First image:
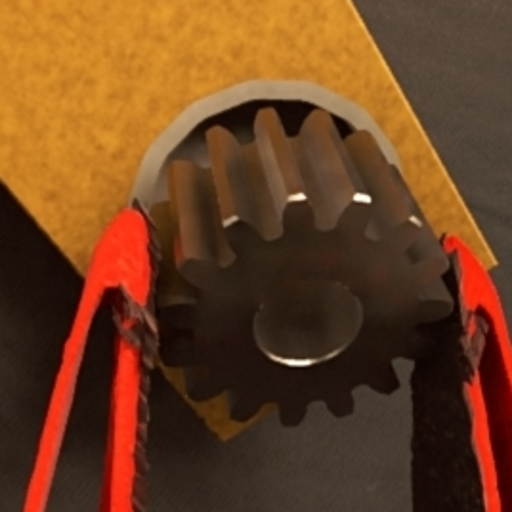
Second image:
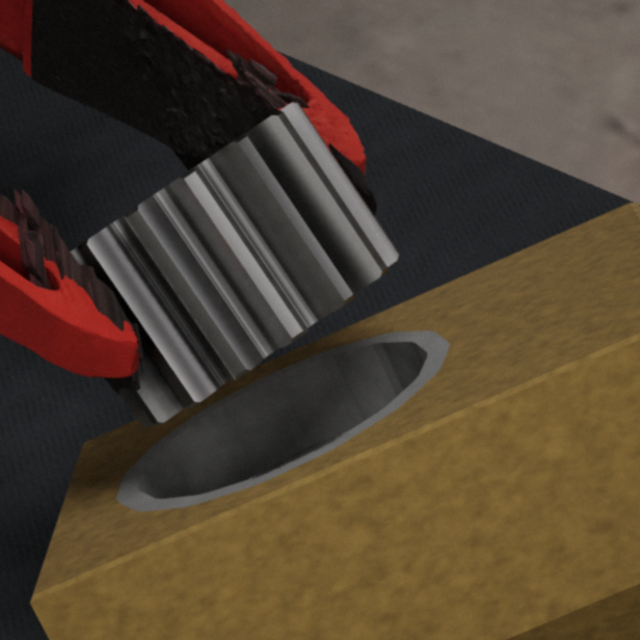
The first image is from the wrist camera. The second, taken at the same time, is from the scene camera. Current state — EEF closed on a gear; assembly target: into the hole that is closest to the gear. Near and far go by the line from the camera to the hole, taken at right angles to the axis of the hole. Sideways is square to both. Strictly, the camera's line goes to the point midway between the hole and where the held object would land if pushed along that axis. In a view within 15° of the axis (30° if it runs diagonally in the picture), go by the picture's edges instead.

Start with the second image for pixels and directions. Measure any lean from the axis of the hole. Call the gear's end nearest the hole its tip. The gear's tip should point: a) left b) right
a

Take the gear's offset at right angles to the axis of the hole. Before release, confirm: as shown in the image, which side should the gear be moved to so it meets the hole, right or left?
Left

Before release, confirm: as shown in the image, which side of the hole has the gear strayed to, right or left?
Right

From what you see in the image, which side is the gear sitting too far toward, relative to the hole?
The right

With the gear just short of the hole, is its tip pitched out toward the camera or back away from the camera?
Out toward the camera

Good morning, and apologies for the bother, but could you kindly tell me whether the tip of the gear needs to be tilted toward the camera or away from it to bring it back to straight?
Away

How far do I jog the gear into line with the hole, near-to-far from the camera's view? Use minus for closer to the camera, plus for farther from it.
+1.9 mm

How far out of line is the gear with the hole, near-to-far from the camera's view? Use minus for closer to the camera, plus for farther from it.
-1.9 mm
